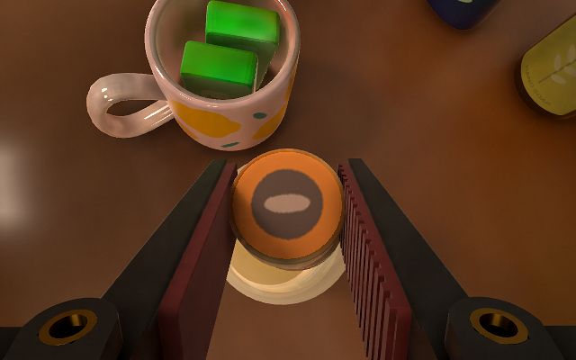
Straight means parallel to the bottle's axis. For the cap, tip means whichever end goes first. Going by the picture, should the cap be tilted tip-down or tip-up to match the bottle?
tip-up
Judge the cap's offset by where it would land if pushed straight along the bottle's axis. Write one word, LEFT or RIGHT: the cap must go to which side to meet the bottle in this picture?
RIGHT
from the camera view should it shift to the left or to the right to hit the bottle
to the right
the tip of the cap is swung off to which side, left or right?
right
